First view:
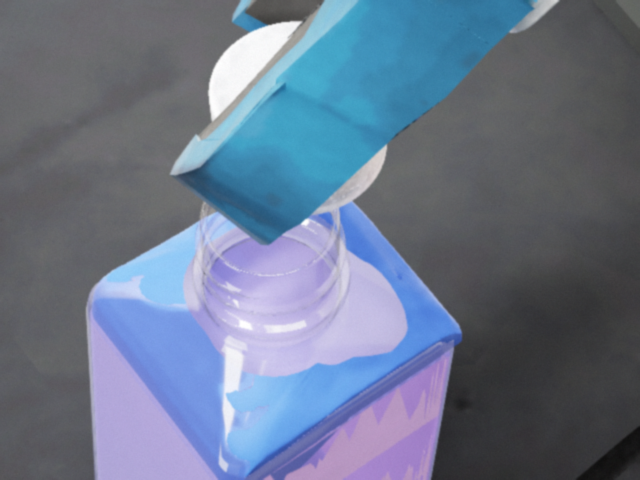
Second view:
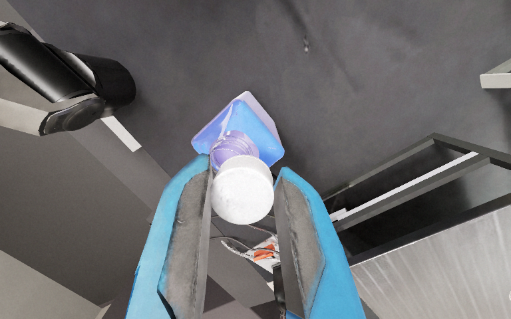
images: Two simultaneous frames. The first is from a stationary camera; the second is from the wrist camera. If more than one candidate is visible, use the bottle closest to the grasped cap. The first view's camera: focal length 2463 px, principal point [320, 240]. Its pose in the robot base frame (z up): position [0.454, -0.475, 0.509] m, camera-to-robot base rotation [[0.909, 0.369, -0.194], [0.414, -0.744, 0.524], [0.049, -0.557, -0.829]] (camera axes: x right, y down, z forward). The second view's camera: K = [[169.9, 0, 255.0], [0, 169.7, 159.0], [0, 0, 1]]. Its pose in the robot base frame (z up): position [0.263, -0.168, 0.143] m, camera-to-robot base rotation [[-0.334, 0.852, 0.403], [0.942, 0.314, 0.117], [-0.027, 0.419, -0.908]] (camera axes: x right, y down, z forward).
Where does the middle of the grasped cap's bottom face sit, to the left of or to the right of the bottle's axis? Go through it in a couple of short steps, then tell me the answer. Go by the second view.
Leading end at [244, 181], bottle at [226, 168]
Gap along the axis ≈ 8.8 mm
Pushed straight on, it lands at [245, 175]
Its miss has a component of 20.4 px to the right
Scale that way ≈ 1.31 px/mm
Offset = 20.4 / 1.31 = 15.6 mm
Final answer: Right
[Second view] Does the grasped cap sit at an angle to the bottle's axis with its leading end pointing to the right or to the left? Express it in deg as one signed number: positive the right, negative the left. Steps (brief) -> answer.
Leading end at [244, 181]
20 mm back along its center line: [241, 195]
If it were straight, that would be at [241, 198]
The difference has a component of 1.0 px to the left
At about 1.62 px/mm, that's 1.0 / 1.62 = 0.6 mm
Its rear end leans asin(0.6 / 20) = 2° that way, so its leading end points to the right
Final answer: 2
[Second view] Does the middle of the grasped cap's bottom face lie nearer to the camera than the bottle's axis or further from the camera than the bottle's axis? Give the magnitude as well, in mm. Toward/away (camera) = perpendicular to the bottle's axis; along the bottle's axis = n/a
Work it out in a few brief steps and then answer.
The second view: leading end at [244, 181], bottle at [226, 168]
The first view: leading end at [300, 146], bottle at [270, 216]
Let g be the gap along the axis, d the offset away from the second view's camera, and s the offset to the right in the second view
s ≈ 15.5 mm
In the second view it looks 4.0 mm out along the axis: 0.5 g + 0.86 d - 0.1 s = 4.0
In the first view it looks 16.7 mm out along the axis: 0.57 g - 0.27 d + 0.78 s = 16.7
Solving: g = 8.7 mm, d = 1.4 mm
Final answer: Further, 1.4 mm
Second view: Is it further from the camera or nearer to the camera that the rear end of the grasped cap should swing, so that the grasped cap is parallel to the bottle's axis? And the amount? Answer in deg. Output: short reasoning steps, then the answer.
Leading end at [244, 181]
20 mm back along its center line: [241, 195]
If it were straight, that would be at [241, 198]
The difference has a component of 3.1 px nearer to the camera
At about 1.33 px/mm, that's 3.1 / 1.33 = 2.3 mm
Its rear end leans asin(2.3 / 20) = 7° that way, so its leading end points further from the camera
Final answer: Further, 7 degrees
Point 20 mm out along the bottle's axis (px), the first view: [272, 166]
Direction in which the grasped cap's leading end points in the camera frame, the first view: [0.07, 0.57, 0.82]
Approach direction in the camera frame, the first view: [-0.05, 0.56, 0.83]
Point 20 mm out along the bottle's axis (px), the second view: [220, 183]
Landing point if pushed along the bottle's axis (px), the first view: [299, 168]
